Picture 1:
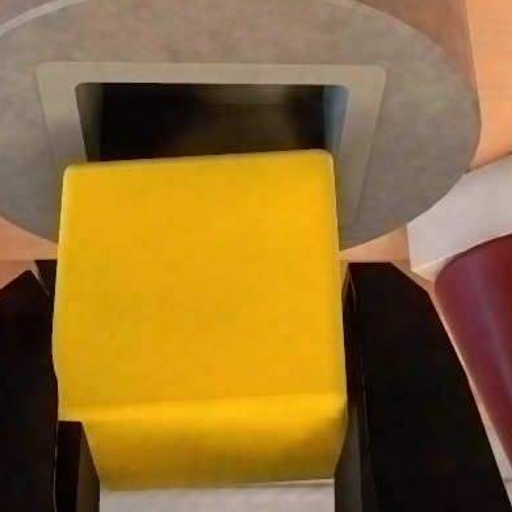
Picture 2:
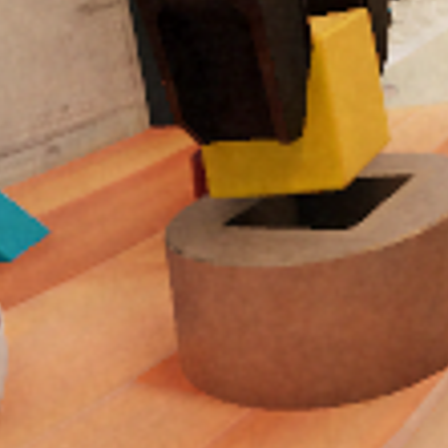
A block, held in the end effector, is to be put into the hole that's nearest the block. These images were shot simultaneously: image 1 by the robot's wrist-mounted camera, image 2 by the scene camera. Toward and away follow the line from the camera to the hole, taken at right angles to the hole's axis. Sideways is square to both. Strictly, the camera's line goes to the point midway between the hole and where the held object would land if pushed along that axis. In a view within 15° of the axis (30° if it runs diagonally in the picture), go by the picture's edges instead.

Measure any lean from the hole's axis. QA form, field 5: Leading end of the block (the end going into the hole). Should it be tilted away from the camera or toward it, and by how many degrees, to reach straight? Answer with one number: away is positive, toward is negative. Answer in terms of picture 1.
2°

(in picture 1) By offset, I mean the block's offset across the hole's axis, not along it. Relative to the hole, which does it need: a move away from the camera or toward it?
toward

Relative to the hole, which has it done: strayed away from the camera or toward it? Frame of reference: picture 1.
away

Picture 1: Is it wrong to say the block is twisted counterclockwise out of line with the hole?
No
